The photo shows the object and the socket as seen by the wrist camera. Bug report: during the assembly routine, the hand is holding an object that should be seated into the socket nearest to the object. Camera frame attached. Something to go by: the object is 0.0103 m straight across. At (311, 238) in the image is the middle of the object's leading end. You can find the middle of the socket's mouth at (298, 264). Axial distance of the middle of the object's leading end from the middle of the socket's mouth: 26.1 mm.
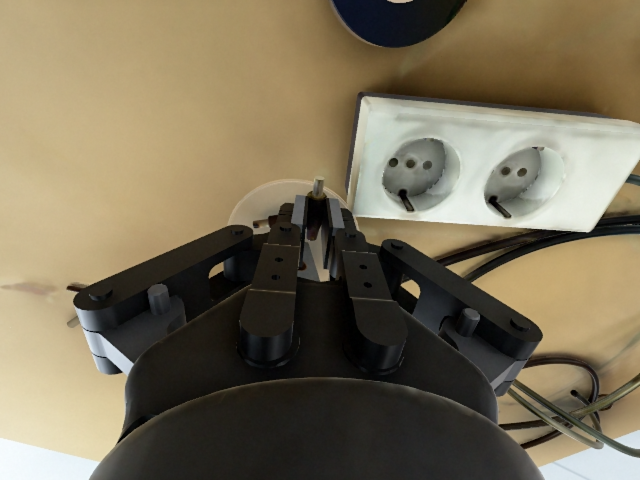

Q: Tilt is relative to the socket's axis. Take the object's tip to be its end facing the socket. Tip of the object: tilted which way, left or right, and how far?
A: 14° to the right
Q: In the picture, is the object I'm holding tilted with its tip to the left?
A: No
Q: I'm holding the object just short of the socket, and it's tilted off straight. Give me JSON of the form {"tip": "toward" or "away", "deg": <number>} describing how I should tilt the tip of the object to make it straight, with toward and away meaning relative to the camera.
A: {"tip": "toward", "deg": 6}
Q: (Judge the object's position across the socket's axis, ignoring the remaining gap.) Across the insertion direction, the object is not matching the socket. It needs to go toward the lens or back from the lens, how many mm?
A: Back from the lens, 7 mm.
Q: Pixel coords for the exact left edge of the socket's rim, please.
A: (290, 260)
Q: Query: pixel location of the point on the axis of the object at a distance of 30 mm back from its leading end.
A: (317, 192)
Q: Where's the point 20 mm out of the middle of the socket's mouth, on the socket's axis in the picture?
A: (309, 240)
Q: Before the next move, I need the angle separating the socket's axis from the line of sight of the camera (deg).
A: 54 deg
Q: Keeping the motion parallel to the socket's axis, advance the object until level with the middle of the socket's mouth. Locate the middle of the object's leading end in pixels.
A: (296, 271)
